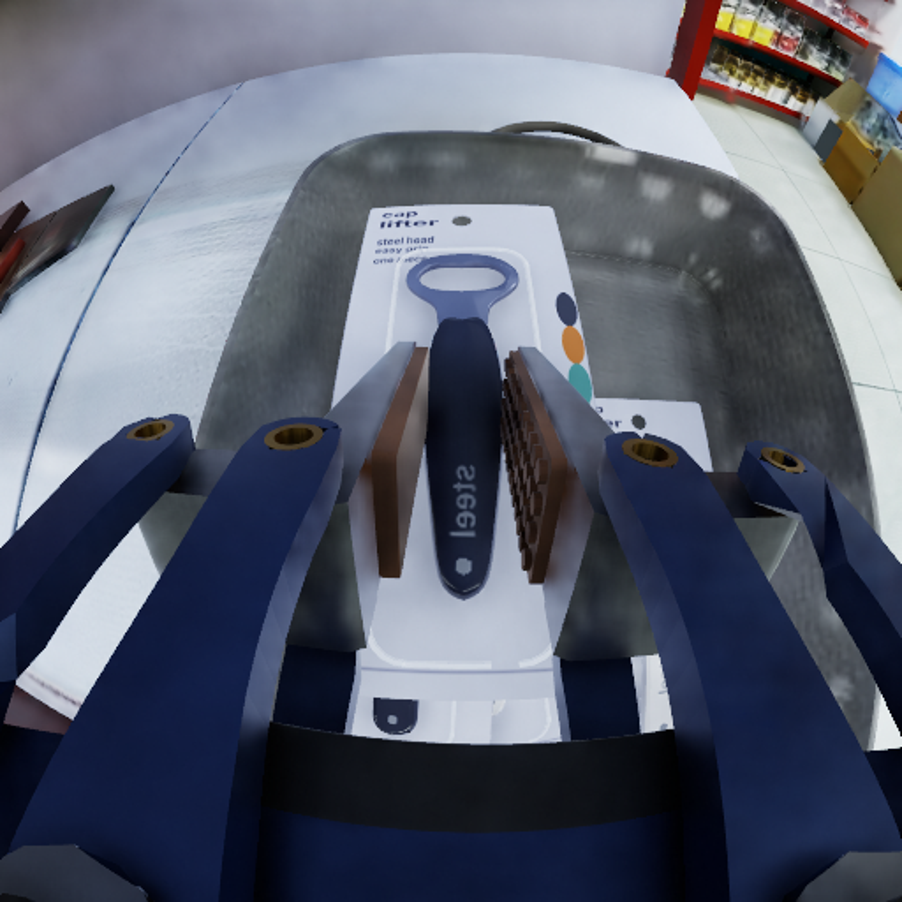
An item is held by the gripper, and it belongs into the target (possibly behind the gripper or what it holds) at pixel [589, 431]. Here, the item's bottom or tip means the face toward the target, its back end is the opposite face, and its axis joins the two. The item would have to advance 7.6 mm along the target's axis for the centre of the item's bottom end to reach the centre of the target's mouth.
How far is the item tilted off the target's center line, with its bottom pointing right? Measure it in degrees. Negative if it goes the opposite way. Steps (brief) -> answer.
Bottom at (463, 376)
10 mm back along its center line: (462, 354)
If it were straight, that would be at (462, 356)
The difference has a component of 0.8 px left
At about 3.96 px/mm, that's 0.8 / 3.96 = 0.2 mm
Its back end leans asin(0.2 / 10) = 1° that way, so its bottom points right
=> +1
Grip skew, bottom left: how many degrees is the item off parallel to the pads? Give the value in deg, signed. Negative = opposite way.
-2
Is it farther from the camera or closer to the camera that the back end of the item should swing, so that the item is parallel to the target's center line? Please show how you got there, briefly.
If it were straight, the item would be seen about 29° from end-on
It's seen about 34° from end-on
Its back end leans 34 - 29 = 5° farther from the camera, so its bottom points closer to the camera
=> Closer
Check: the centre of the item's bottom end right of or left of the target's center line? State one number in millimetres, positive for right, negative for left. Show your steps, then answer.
Bottom at (463, 376), target at (589, 431)
Gap along the axis ≈ 7.6 mm
Pushed straight in, it lands at (463, 389)
Its miss has a component of 133.5 px left
Scale that way ≈ 3.57 px/mm
Offset = 133.5 / 3.57 = 37.4 mm
=> -37.4
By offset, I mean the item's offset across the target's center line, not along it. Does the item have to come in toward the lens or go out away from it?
in
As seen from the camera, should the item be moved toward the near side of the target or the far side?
near
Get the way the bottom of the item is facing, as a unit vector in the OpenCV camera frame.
[0.03, 0.41, 0.91]
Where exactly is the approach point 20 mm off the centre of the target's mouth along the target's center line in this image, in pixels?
(609, 400)
